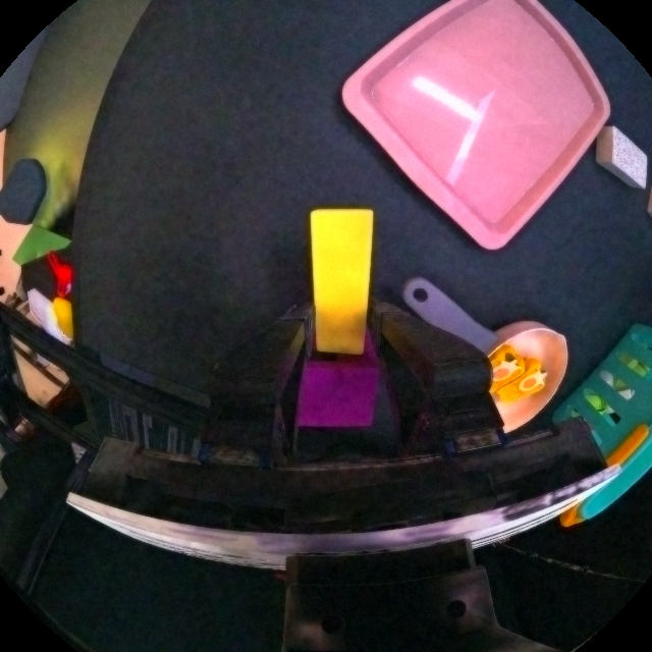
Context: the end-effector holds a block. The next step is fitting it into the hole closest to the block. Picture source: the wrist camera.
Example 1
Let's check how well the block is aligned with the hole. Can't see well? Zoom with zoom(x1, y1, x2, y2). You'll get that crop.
zoom(220, 180, 450, 410)
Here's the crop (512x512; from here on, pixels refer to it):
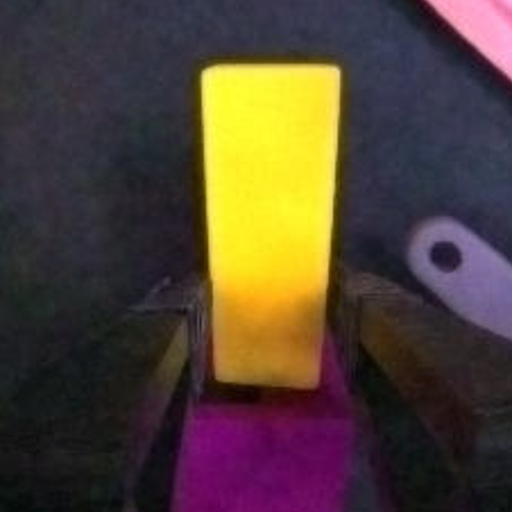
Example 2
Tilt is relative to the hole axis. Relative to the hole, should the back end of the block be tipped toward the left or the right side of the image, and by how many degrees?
Toward the right side, 2 degrees
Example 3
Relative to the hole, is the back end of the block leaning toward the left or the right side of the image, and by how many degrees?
Toward the left side, 2 degrees
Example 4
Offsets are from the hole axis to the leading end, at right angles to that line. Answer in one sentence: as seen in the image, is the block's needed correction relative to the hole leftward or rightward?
Its needed correction is leftward.
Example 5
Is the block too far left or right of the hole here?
right
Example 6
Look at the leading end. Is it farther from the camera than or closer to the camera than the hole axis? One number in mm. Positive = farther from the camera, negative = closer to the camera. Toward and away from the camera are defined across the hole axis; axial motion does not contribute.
4.5
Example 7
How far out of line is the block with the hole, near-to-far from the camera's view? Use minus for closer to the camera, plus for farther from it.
+4.5 mm
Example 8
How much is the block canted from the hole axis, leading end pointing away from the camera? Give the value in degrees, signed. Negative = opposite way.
8
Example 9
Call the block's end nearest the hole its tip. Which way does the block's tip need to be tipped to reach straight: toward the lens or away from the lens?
Toward the lens, by 8°.
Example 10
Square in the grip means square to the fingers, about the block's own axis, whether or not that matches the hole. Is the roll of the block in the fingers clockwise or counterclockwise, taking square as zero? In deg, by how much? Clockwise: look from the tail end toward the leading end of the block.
Clockwise, 10°
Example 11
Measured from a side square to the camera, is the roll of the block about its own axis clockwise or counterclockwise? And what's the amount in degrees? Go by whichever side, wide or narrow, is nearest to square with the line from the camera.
Clockwise, 6°
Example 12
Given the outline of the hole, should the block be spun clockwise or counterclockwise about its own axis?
Counterclockwise
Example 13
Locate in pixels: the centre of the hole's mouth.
(207, 389)
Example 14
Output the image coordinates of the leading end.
(268, 374)
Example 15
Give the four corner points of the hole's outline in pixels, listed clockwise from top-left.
(153, 375), (262, 376), (264, 403), (148, 402)
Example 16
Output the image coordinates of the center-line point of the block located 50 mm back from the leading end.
(270, 187)
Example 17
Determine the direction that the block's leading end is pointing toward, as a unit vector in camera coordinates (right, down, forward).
[0.02, 0.82, 0.57]
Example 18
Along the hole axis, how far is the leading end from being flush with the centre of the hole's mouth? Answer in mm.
1.7 mm
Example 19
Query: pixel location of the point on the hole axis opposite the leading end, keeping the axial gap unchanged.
(207, 383)
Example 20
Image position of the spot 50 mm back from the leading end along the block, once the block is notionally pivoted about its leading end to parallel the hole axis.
(275, 178)
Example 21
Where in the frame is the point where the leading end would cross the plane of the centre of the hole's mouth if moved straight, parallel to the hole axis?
(268, 380)
